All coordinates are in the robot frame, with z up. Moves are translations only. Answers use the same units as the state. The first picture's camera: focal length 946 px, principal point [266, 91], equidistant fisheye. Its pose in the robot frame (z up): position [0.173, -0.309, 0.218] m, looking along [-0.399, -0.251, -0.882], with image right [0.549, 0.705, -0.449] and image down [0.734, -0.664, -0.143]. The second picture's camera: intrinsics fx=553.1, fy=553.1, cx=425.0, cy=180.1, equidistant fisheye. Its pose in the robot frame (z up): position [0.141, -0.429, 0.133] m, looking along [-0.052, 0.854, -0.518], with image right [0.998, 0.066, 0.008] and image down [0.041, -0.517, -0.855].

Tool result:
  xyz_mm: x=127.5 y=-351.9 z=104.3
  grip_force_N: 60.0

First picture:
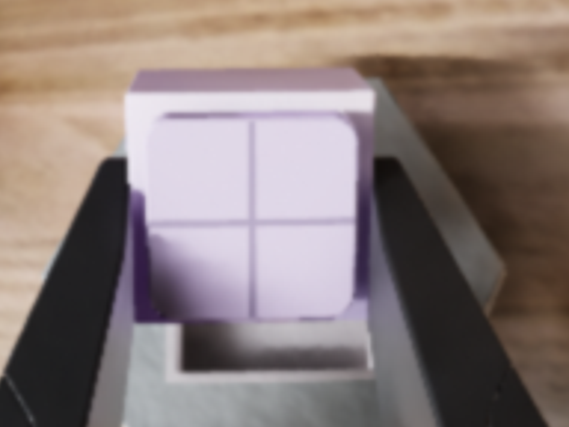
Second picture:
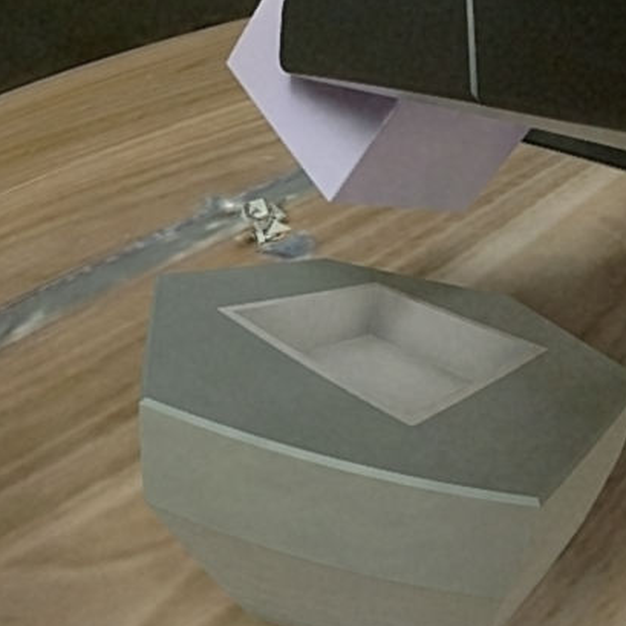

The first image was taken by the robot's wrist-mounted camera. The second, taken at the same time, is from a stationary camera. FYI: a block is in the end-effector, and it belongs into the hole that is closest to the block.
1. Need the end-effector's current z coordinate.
104.3

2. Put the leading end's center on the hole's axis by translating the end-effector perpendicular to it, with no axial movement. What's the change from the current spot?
x=11.6 y=-3.7 z=0.0

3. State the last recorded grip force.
60.0 N
